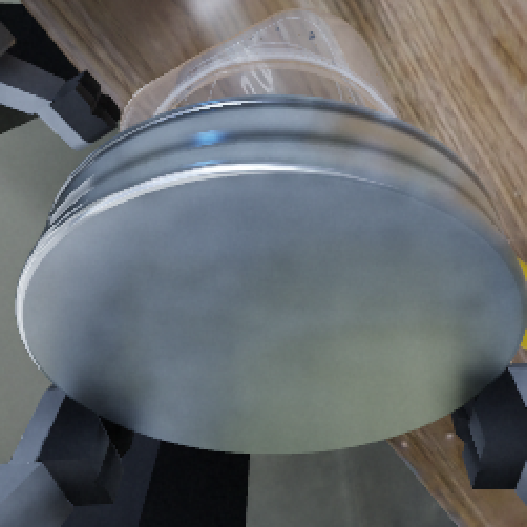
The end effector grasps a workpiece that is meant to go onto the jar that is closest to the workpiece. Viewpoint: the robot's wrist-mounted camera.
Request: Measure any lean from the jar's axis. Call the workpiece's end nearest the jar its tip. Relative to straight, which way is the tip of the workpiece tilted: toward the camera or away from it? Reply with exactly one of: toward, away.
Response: toward
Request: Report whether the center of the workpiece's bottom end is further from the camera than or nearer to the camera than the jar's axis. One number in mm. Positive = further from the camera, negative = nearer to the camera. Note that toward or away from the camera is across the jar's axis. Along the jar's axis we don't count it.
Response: +1
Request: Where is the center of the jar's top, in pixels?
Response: (276, 214)
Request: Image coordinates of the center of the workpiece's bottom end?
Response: (277, 286)
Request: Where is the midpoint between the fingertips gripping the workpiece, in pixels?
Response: (288, 385)
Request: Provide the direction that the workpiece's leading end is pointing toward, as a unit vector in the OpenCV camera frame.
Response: [-0.02, -0.64, 0.77]
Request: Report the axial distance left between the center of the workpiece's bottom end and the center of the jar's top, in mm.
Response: 32 mm
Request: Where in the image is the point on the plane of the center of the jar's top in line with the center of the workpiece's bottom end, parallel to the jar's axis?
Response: (277, 216)
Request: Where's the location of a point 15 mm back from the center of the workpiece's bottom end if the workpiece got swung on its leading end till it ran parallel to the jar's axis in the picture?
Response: (277, 337)
